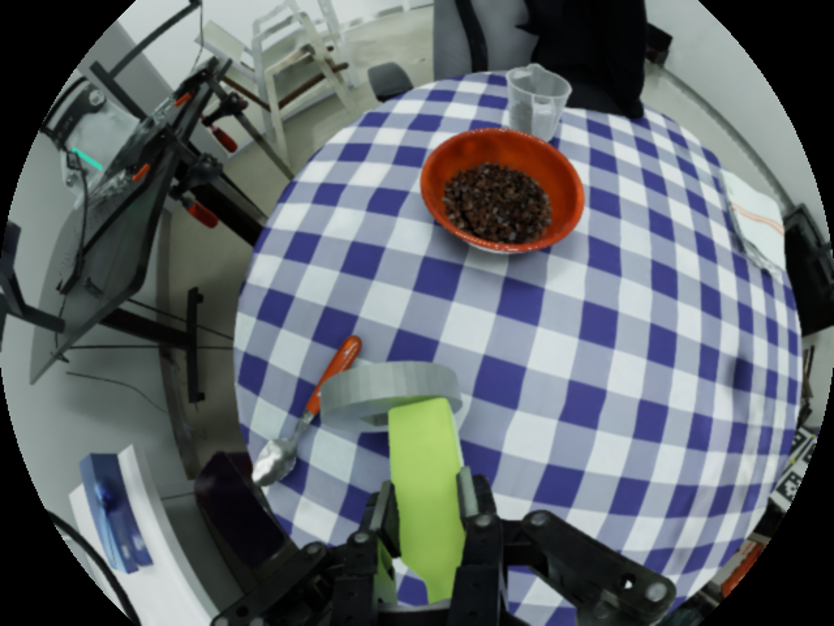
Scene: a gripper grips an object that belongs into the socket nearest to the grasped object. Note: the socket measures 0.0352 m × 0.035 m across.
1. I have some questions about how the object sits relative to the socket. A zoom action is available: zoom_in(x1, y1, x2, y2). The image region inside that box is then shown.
zoom_in(270, 310, 580, 620)
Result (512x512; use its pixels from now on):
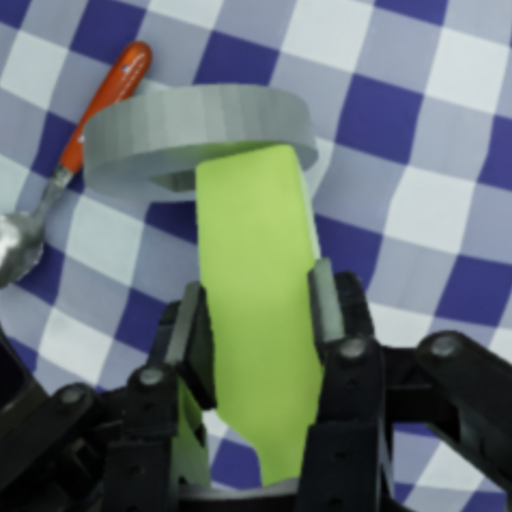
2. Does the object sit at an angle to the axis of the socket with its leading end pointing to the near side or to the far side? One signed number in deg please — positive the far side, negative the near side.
+15
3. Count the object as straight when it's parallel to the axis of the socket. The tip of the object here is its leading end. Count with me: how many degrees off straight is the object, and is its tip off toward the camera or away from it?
15 degrees, away from the camera.
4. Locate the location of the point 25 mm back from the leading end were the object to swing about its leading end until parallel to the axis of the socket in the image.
(264, 241)
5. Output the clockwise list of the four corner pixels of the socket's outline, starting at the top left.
(142, 177), (236, 161), (255, 179), (175, 192)
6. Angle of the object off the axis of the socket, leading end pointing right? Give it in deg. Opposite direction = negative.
+3
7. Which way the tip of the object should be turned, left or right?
It should be turned to the left.
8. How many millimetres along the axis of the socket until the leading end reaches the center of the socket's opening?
4.1 mm
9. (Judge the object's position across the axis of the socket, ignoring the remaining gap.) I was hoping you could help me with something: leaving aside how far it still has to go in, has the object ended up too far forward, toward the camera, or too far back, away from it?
forward
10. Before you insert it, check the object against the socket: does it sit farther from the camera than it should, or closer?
Closer
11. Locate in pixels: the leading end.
(253, 172)
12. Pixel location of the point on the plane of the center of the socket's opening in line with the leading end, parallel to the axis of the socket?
(251, 161)
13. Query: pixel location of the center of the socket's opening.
(202, 179)
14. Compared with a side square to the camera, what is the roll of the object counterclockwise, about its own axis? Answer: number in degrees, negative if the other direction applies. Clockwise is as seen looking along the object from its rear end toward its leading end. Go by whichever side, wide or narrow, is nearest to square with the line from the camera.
+11
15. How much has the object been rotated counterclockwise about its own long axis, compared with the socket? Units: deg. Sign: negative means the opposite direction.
+1
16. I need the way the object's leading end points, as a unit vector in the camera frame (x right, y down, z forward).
[-0.09, -0.66, 0.75]
